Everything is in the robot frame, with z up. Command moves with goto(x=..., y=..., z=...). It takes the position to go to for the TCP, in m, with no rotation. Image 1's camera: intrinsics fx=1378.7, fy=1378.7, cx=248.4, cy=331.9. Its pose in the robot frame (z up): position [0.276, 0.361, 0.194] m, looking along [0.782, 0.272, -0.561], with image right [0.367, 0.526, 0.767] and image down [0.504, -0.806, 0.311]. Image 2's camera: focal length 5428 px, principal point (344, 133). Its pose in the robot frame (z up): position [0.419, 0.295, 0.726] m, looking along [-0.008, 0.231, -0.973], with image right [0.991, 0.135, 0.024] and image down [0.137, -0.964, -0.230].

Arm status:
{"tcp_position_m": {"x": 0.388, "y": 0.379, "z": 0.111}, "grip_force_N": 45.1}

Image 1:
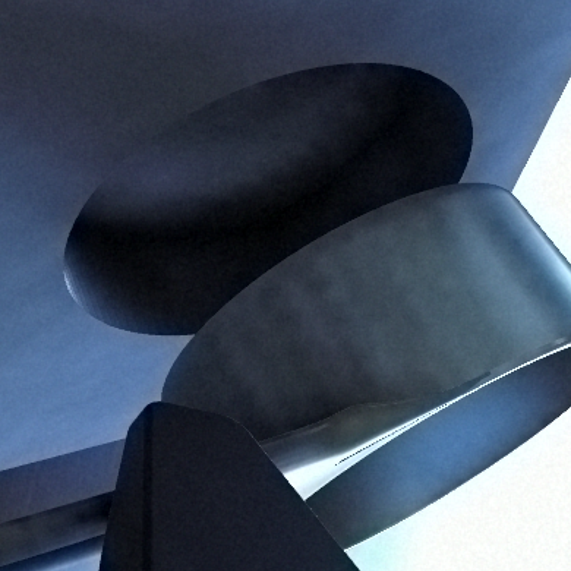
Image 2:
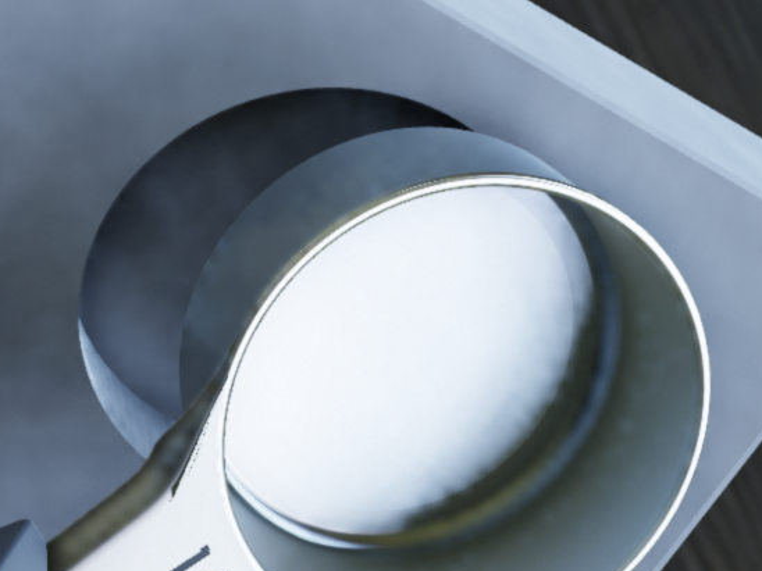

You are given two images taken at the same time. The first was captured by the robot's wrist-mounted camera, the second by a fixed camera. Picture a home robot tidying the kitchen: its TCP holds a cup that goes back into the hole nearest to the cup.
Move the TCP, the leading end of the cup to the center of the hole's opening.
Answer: goto(x=0.378, y=0.384, z=0.102)
